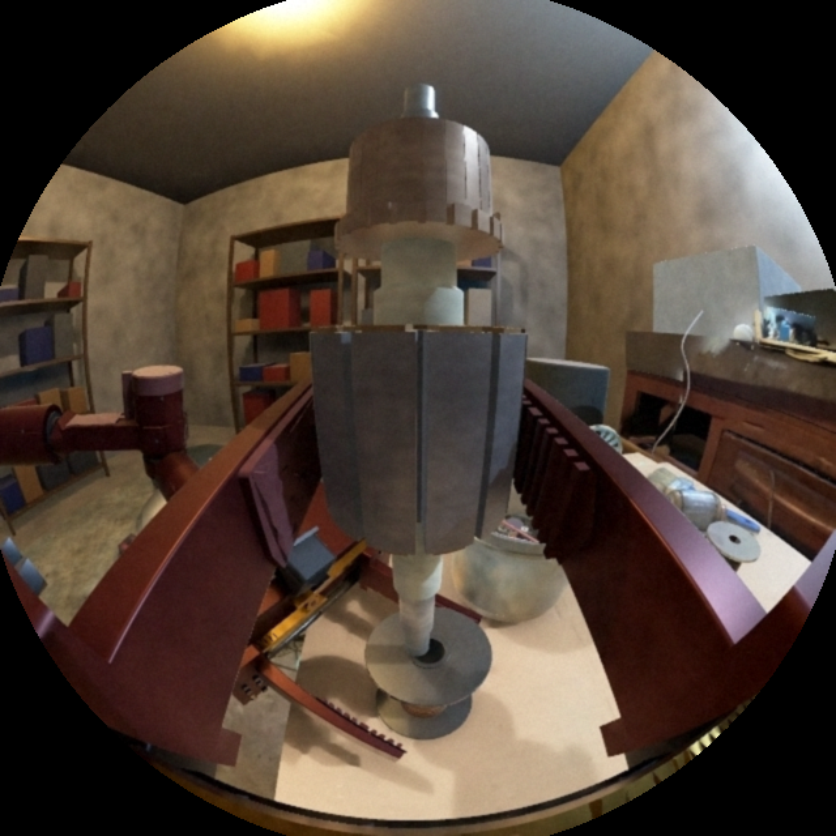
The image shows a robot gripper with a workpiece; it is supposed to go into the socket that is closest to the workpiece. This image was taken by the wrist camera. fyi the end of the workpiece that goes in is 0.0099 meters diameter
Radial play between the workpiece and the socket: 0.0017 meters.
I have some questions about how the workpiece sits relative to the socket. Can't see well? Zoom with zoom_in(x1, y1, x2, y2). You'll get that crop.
zoom_in(360, 570, 500, 710)
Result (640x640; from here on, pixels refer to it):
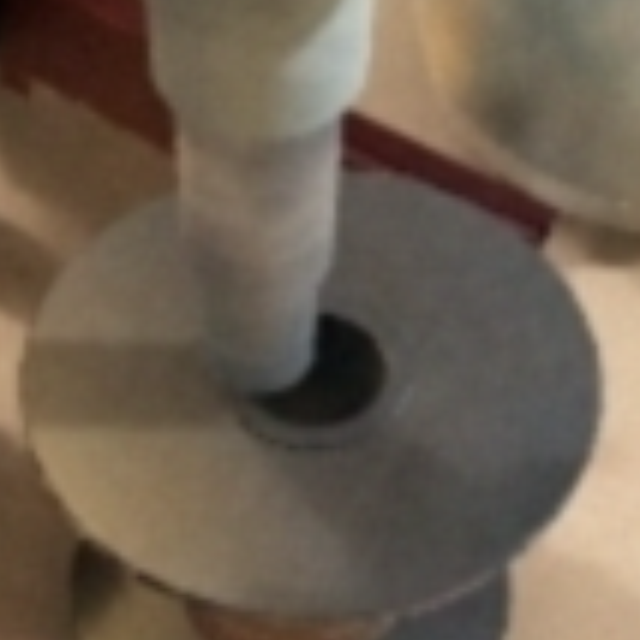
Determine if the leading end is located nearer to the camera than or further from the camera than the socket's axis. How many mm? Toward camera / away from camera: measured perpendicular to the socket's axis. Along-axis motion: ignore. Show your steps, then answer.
Leading end at (257, 353), socket at (313, 367)
Gap along the axis ≈ 5.6 mm
Pushed straight in, it lands at (256, 381)
Its miss has a component of 16.2 px nearer to the camera
Scale that way ≈ 8.27 px/mm
Offset = 16.2 / 8.27 = 2.0 mm
Final answer: 2.0 mm nearer
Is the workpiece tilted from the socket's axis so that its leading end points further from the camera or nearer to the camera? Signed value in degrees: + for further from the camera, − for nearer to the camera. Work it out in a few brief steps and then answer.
If it were straight, the workpiece would be seen about 31° from end-on
It's seen about 28° from end-on
Its upper end leans 31 - 28 = 3° nearer to the camera, so its leading end points further from the camera
Final answer: 3
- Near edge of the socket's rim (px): (310, 425)
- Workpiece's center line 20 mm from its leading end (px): (258, 245)
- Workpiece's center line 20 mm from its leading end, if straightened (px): (261, 236)
